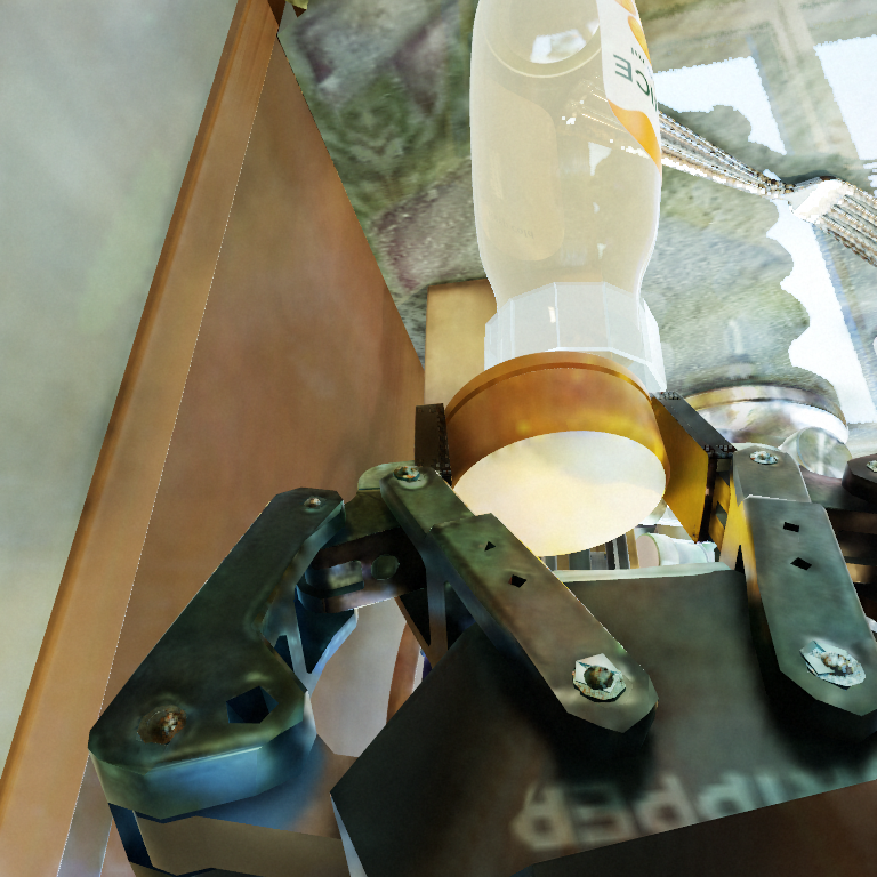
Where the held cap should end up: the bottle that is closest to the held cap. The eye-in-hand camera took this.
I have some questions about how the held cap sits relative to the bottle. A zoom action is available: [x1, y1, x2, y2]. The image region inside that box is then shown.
[330, 150, 790, 610]
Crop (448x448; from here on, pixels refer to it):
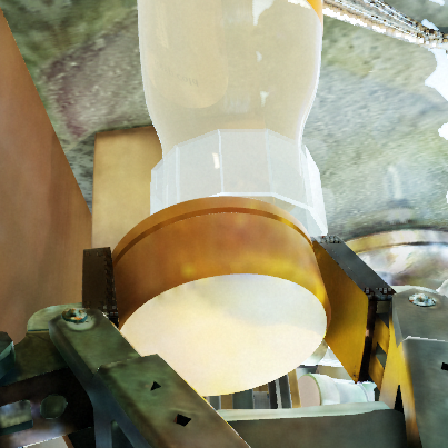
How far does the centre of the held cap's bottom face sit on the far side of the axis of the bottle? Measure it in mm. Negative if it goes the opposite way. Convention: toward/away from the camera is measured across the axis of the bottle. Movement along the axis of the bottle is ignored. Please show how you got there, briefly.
Leading end at (207, 269), bottle at (235, 243)
Gap along the axis ≈ 9.7 mm
Pushed straight on, it lands at (205, 238)
Its miss has a component of 7.2 px nearer to the camera
Scale that way ≈ 1.93 px/mm
Offset = 7.2 / 1.93 = 3.7 mm
=> -3.7
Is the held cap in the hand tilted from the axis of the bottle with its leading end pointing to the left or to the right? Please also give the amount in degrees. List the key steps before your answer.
Leading end at (207, 269)
20 mm back along its center line: (219, 329)
If it were straight, that would be at (210, 339)
The difference has a component of 9.6 px to the right
At about 4.12 px/mm, that's 9.6 / 4.12 = 2.3 mm
Its tail end leans asin(2.3 / 20) = 7° that way, so its leading end points to the left
=> 7 degrees left
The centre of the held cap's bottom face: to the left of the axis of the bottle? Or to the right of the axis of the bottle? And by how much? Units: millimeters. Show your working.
Leading end at (207, 269), bottle at (235, 243)
Gap along the axis ≈ 9.7 mm
Pushed straight on, it lands at (205, 238)
Its miss has a component of 29.2 px to the left
Scale that way ≈ 3.72 px/mm
Offset = 29.2 / 3.72 = 7.8 mm
=> 7.8 mm left
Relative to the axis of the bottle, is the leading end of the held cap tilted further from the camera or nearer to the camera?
further
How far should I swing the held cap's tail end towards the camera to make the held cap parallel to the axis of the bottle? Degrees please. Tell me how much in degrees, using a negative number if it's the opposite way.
-13
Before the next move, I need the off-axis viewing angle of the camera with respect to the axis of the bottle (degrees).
59
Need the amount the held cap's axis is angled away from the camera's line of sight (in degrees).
48
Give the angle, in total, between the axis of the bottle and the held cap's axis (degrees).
15
